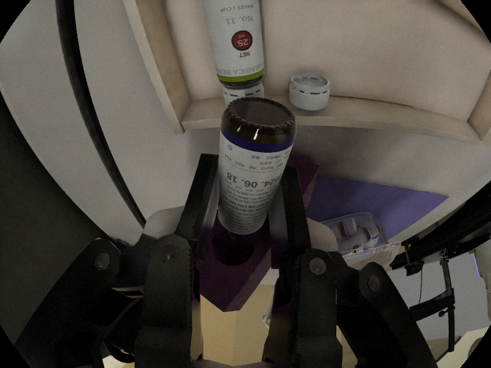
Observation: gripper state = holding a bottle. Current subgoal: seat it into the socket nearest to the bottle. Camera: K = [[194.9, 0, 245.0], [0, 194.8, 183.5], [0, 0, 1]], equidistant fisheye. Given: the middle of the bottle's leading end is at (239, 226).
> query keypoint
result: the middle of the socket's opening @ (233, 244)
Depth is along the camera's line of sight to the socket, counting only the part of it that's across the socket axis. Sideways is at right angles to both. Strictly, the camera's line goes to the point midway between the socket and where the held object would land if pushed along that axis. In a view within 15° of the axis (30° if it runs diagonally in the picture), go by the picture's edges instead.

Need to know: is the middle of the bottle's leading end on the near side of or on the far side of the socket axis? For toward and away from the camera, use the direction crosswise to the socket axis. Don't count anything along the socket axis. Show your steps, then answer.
Leading end at (239, 226), socket at (233, 244)
Gap along the axis ≈ 4.5 mm
Pushed straight in, it lands at (240, 229)
Its miss has a component of 10.8 px to the far side
Scale that way ≈ 1.6 px/mm
Offset = 10.8 / 1.6 = 6.8 mm
Final answer: Far side
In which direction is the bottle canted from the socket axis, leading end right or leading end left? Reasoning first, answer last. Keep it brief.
Leading end at (239, 226)
50 mm back along its center line: (252, 159)
If it were straight, that would be at (218, 168)
The difference has a component of 35.6 px right
At about 2.78 px/mm, that's 35.6 / 2.78 = 12.8 mm
Its rear end leans asin(12.8 / 50) = 15° that way, so its leading end points left
Final answer: Left
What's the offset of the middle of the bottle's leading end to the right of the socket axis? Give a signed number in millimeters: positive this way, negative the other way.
+7.5
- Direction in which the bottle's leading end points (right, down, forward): [-0.12, 0.66, 0.75]
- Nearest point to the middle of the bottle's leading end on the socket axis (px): (231, 241)
